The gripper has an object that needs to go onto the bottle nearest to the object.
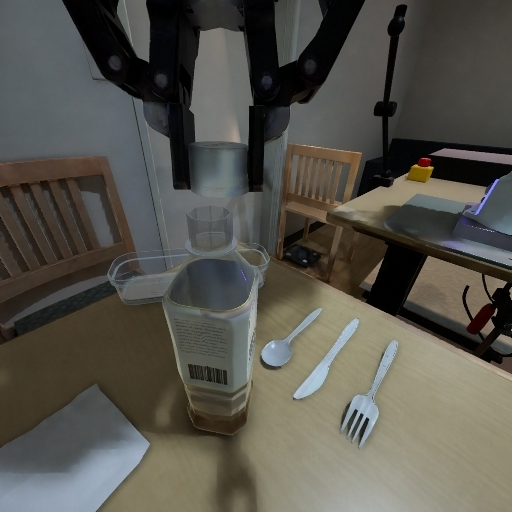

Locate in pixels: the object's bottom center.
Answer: [221, 188]
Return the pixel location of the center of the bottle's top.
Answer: [209, 212]
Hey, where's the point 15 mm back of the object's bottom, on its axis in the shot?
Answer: [220, 158]
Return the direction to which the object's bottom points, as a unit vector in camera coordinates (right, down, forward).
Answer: [-0.04, 0.85, 0.53]
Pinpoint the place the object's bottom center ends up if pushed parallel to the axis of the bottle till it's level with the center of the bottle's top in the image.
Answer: [222, 214]
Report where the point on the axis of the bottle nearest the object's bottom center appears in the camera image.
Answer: [208, 186]
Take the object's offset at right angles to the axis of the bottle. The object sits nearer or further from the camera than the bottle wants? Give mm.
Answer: Nearer, 3.6 mm.
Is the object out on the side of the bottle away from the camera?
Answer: No
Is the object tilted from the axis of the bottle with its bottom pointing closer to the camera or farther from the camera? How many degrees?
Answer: 1° farther
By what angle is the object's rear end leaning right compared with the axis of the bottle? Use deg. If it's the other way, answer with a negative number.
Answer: 0
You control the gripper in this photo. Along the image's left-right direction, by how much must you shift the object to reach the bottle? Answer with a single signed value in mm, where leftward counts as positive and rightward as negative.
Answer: +7.1 mm
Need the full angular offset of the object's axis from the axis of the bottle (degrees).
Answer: 1
